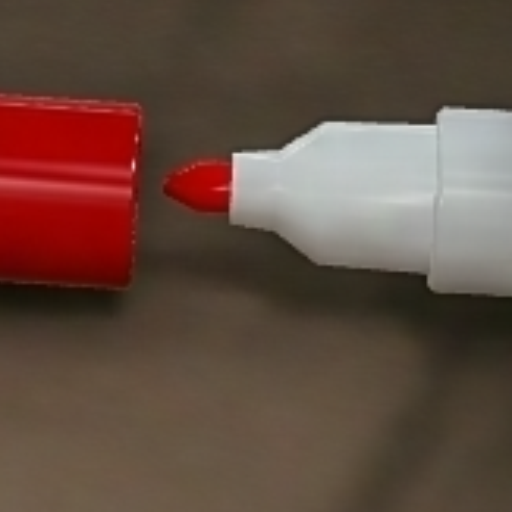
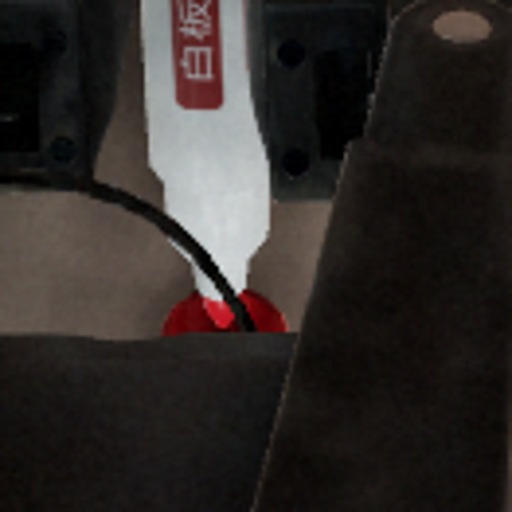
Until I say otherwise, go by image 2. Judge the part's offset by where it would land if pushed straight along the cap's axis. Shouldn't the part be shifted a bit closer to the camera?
No
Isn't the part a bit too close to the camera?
Yes
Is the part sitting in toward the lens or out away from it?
in
